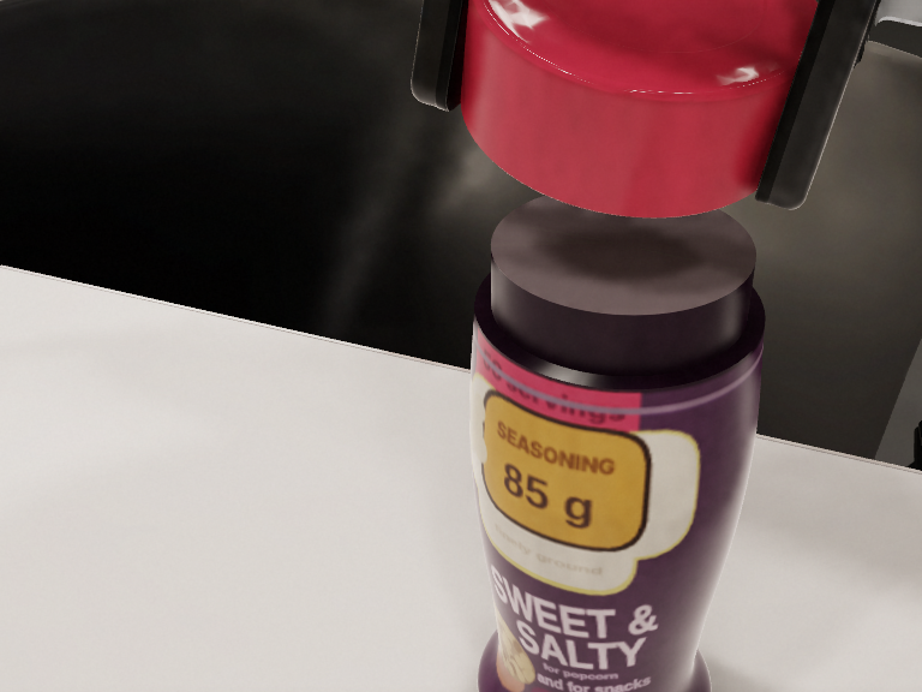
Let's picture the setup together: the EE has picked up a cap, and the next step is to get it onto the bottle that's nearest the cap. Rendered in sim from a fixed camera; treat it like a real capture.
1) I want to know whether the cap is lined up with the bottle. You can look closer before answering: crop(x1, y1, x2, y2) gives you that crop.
crop(330, 0, 880, 550)
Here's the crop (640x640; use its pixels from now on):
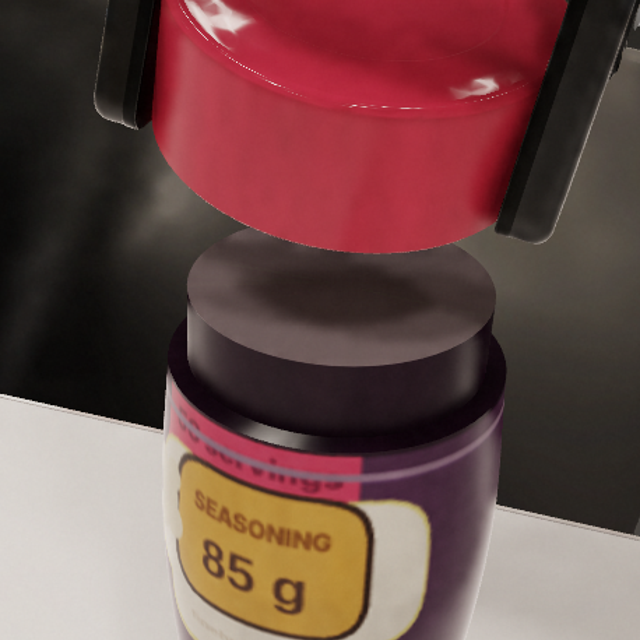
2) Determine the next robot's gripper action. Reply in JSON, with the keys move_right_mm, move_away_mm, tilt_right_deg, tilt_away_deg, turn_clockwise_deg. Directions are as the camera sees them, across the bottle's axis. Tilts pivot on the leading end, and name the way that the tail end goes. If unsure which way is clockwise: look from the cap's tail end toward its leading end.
{"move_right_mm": 1.2, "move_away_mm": -2.9, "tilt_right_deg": -7, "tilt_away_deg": 12, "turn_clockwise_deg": 0}
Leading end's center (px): [340, 130]
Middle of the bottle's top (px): [339, 284]
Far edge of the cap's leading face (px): [352, 29]
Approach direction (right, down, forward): [0.02, 0.83, 0.56]
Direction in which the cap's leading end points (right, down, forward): [-0.07, 0.68, 0.73]
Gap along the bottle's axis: 21 mm
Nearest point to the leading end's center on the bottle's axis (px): [349, 139]
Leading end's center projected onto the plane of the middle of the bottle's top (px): [331, 273]
